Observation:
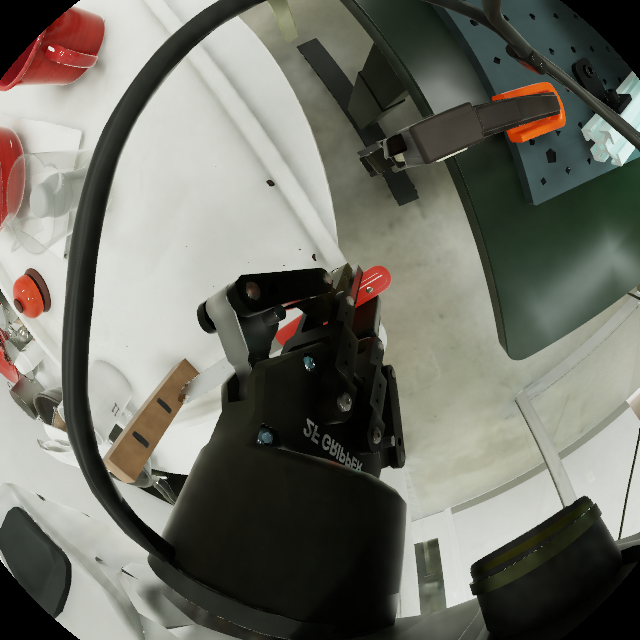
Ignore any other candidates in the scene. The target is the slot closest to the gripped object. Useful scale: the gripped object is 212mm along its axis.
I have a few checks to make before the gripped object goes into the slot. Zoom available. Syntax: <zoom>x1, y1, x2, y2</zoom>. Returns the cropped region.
<zoom>120, 370, 220, 470</zoom>
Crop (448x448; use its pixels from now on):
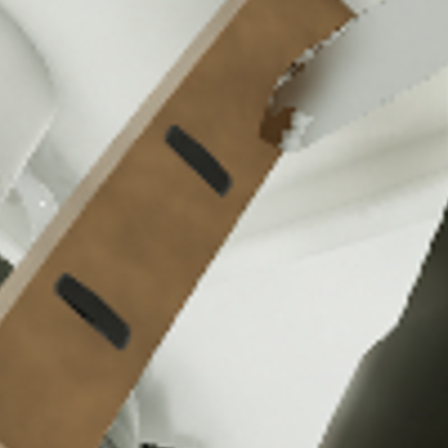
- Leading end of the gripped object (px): [263, 139]
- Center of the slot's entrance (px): [199, 159]
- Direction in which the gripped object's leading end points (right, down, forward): [-0.82, 0.51, 0.27]
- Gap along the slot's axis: 23.4 mm
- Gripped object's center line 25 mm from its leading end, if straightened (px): [326, 103]
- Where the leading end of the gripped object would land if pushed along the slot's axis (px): [212, 168]
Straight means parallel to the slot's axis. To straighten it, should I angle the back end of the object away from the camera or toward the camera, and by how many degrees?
Toward the camera, 4 degrees
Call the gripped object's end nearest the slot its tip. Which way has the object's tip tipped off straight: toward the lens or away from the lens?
Toward the lens, by 4°.
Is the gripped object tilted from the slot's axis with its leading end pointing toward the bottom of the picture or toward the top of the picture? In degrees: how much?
2° down
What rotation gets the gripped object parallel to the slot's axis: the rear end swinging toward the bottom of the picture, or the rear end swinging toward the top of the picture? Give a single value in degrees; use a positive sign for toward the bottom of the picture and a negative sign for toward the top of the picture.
+2
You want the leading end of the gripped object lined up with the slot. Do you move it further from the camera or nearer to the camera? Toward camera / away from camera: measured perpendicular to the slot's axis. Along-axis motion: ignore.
Nearer
